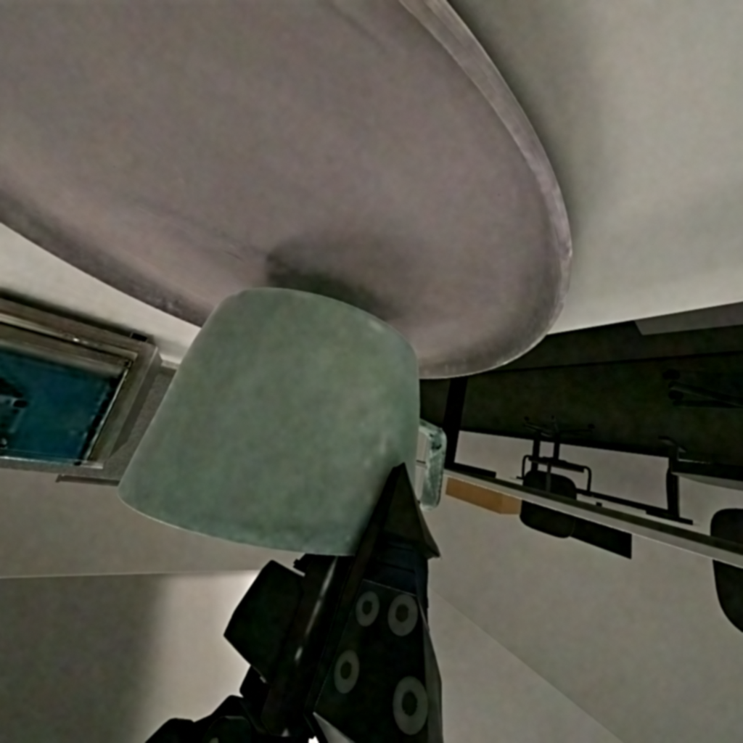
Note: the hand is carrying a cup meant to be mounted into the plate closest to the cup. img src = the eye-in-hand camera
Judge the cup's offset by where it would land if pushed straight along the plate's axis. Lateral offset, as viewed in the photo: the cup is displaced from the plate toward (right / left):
Right
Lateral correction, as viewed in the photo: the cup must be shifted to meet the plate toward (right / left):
Left
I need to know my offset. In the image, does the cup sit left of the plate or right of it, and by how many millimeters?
Right of it, 30.3 mm
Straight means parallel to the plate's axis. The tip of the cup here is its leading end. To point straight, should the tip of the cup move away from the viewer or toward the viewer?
toward
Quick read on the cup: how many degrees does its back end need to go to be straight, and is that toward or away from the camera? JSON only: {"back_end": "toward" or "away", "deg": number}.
{"back_end": "away", "deg": 5}
